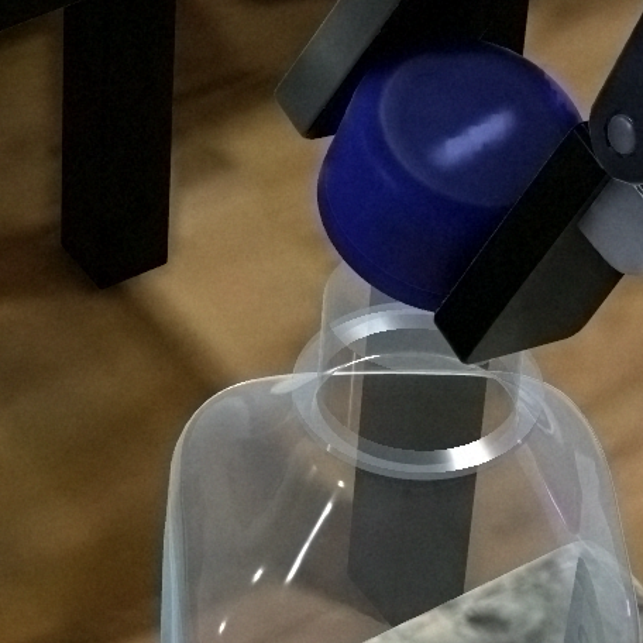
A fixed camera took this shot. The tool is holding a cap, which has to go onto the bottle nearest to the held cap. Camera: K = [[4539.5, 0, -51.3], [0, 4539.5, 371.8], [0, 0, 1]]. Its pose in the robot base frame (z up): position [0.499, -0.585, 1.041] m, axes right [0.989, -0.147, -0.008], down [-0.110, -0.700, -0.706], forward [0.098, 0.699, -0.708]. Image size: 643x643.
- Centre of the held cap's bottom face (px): x=437, y=212
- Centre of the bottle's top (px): x=425, y=302
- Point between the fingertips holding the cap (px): x=421, y=216
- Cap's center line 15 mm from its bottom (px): x=470, y=142
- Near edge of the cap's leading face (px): x=423, y=313
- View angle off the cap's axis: 39°
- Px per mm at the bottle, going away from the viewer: 5.6
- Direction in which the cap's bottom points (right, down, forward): [-0.18, 0.54, 0.82]
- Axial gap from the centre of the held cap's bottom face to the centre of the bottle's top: 1.22 cm
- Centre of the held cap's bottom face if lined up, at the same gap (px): x=431, y=231
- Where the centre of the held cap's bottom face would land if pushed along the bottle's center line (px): x=431, y=284

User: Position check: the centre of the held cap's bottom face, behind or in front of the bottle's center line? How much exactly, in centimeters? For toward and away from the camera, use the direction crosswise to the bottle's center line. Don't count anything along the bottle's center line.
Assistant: Behind, 0.34 cm

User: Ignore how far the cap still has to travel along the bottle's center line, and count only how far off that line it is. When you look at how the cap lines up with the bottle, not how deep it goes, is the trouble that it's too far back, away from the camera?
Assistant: Yes

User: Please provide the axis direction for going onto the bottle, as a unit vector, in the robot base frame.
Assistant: [0.00, 0.00, -1.00]

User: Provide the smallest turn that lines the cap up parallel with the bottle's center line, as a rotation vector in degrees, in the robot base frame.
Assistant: [-13, -9, 0]

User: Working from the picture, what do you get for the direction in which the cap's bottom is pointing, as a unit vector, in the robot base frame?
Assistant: [-0.15, 0.22, -0.96]

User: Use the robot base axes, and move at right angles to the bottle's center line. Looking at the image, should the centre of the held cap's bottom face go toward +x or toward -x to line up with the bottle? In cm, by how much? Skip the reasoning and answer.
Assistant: -x, 0.14 cm

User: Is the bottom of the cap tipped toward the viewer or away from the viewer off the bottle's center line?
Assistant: Away

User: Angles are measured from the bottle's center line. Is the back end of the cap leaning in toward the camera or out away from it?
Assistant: toward
